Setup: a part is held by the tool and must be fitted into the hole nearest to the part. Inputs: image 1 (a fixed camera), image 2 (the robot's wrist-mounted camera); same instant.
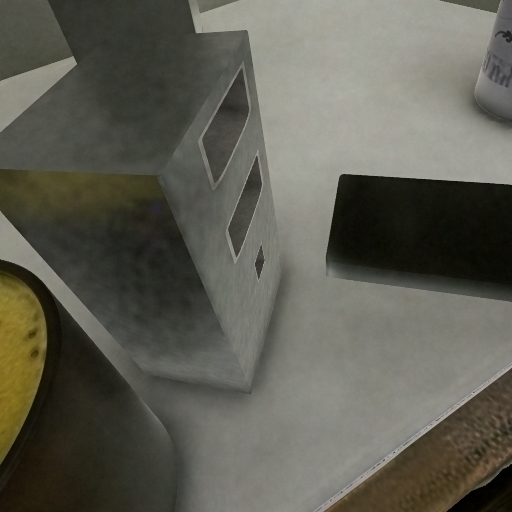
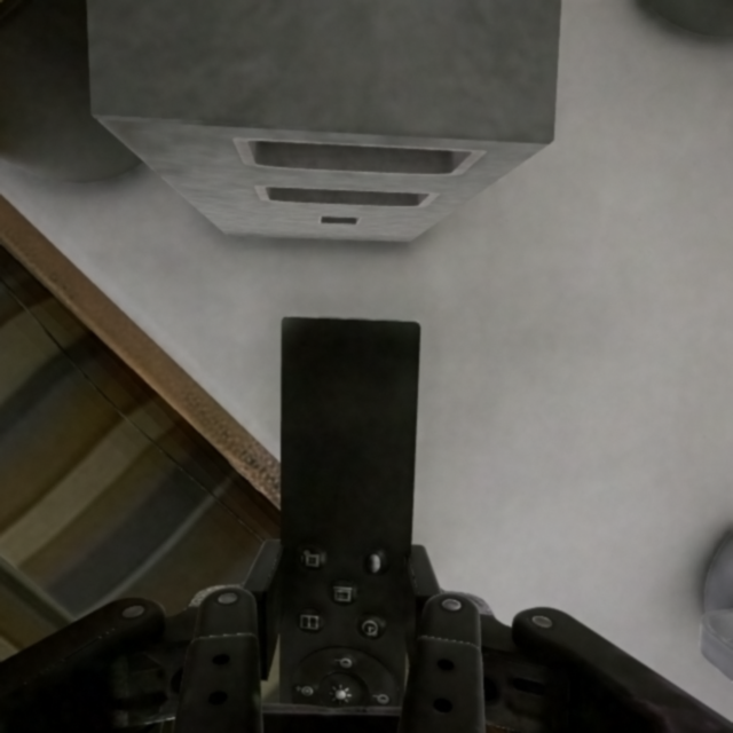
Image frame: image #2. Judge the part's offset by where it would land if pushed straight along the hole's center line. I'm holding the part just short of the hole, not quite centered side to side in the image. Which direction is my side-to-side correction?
Leftward.
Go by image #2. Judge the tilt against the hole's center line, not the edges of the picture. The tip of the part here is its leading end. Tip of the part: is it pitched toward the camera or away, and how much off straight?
Toward, 2°
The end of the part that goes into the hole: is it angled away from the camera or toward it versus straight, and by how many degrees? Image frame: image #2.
Toward the camera, 2°
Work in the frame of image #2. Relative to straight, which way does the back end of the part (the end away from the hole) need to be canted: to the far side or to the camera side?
Camera side
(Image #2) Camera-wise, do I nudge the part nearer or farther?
nearer
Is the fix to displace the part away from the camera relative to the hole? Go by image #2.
No
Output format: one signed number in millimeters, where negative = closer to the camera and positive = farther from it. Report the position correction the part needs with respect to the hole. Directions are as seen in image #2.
-11
